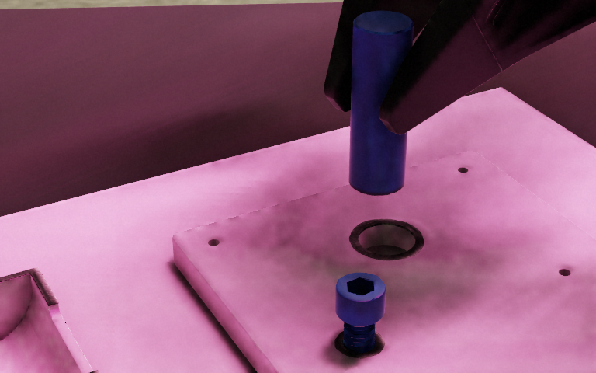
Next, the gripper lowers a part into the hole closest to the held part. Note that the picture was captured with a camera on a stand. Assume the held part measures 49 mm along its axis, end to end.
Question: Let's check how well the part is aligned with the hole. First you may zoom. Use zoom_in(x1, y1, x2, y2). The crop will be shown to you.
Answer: zoom_in(170, 0, 530, 360)
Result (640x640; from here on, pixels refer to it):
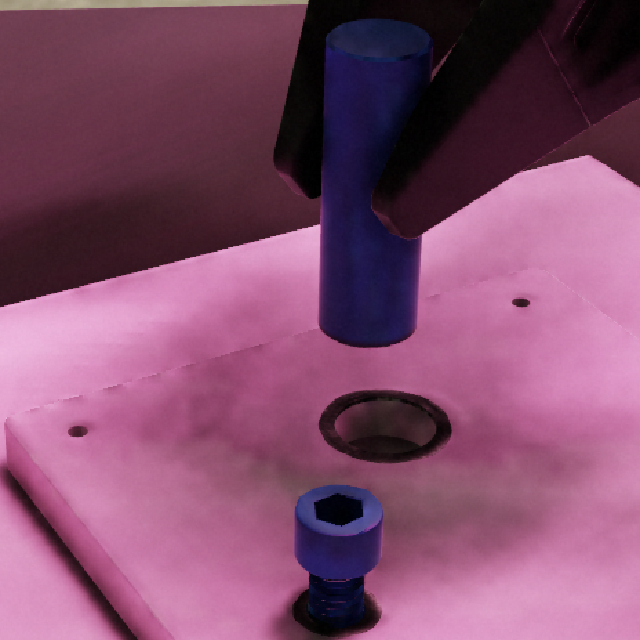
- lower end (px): (367, 324)

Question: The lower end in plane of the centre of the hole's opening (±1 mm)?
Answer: no
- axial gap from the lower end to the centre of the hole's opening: 21.1 mm
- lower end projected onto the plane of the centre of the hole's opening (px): (362, 433)
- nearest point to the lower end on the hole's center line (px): (390, 316)

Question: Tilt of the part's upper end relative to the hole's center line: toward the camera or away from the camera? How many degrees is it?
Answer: away, 0.6 degrees

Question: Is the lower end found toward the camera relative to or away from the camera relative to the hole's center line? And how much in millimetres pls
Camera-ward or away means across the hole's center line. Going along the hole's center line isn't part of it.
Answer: toward, 2.8 mm
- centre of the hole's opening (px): (385, 424)
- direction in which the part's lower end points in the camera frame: [0.00, 0.86, 0.51]
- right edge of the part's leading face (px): (417, 326)
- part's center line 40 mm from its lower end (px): (377, 96)
